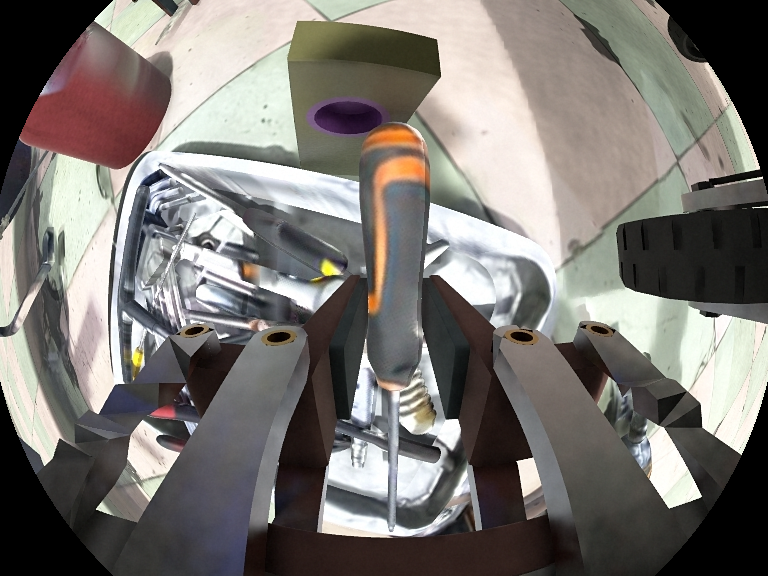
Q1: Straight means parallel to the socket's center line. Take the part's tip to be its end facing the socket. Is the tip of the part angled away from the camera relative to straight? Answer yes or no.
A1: no
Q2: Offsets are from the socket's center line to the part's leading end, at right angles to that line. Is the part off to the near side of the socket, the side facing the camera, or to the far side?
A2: near
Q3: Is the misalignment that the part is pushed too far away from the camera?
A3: No
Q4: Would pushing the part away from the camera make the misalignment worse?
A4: No
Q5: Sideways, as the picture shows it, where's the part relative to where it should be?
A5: Too far right
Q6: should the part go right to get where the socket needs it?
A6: no
